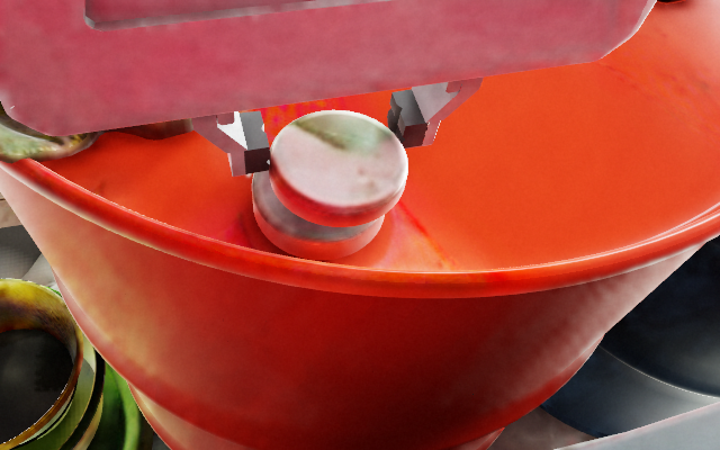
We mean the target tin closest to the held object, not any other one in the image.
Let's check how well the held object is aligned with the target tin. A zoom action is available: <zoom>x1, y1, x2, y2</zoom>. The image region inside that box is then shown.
<zoom>190, 70, 490, 370</zoom>
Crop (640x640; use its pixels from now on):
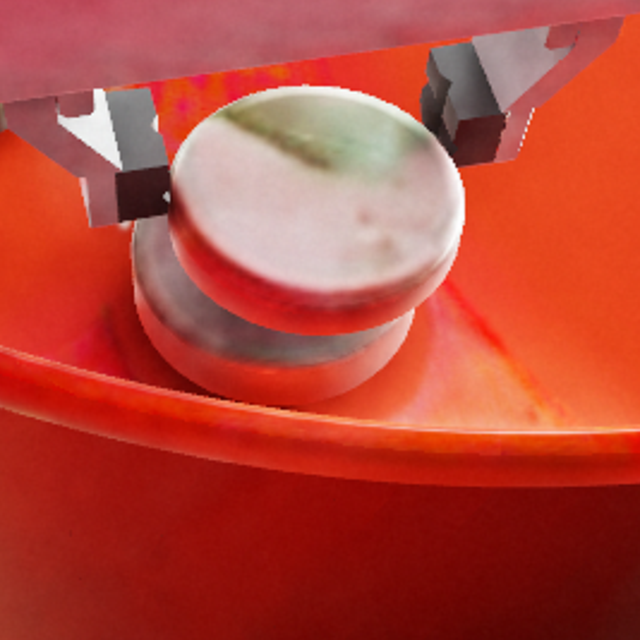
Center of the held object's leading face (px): [315, 218]
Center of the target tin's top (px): [279, 244]
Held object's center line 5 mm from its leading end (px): [316, 200]
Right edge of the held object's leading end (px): [459, 230]
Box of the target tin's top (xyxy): [130, 133, 424, 369]
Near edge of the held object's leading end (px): [305, 338]
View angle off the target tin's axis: 35°
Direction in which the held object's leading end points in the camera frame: [-0.08, 0.57, 0.82]
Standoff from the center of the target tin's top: 12 mm
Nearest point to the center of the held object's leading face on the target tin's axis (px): [282, 208]
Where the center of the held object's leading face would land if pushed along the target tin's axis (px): [311, 254]
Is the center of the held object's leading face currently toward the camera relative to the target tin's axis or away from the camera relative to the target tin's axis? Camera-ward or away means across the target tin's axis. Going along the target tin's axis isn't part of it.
Toward
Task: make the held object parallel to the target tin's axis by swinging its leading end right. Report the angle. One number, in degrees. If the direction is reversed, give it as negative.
-1
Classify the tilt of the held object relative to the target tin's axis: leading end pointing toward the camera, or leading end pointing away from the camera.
Toward
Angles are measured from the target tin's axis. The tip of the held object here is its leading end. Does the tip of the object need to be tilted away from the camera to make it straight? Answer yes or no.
yes
